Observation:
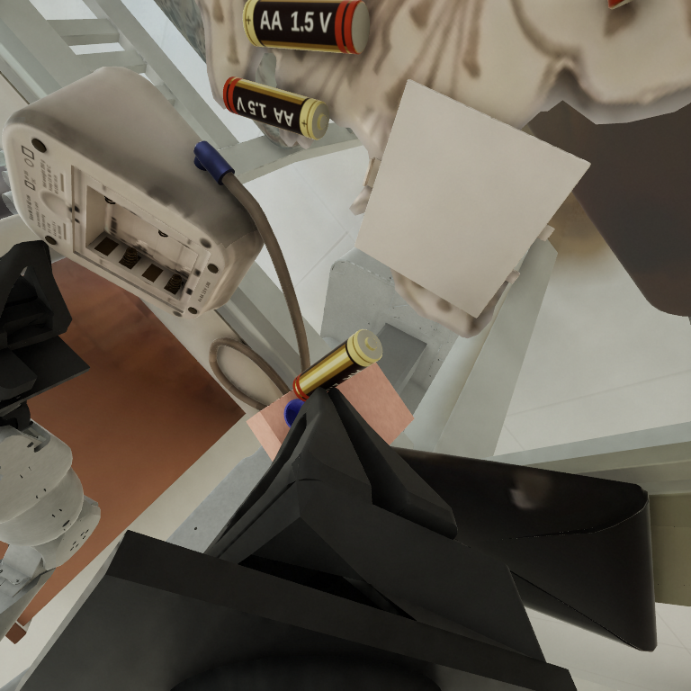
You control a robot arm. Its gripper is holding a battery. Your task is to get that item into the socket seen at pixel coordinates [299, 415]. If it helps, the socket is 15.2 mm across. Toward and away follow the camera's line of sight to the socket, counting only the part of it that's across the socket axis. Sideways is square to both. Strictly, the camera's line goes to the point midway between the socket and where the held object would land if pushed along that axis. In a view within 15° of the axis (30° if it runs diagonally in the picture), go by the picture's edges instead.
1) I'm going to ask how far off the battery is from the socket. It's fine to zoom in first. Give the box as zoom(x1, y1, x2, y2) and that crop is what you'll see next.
zoom(230, 310, 390, 470)
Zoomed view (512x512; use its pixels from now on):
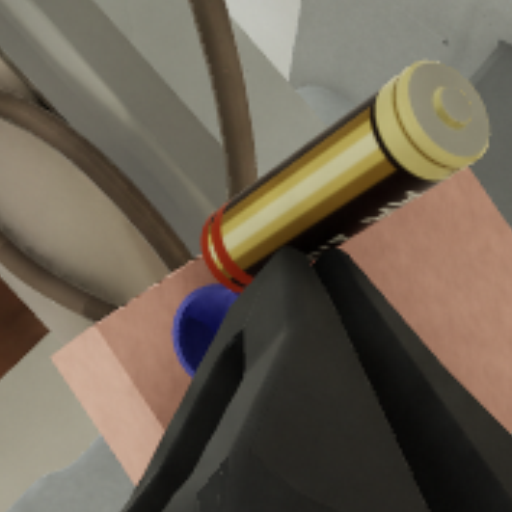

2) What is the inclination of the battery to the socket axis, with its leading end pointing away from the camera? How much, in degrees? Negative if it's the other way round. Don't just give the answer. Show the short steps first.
If it were straight, the battery would be seen about 33° from end-on
It's seen about 39° from end-on
Its tail end leans 39 - 33 = 6° farther from the camera, so its leading end points closer to the camera
Answer: -6

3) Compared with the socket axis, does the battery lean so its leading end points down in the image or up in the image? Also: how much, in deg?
0 degrees
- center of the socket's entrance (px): (222, 337)
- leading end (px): (238, 252)
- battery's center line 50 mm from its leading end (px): (456, 104)
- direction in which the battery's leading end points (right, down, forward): [-0.60, 0.44, 0.66]
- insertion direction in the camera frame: [-0.54, 0.40, 0.74]
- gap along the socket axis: 13.2 mm
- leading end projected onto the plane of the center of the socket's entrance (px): (201, 278)
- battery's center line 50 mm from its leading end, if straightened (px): (430, 120)
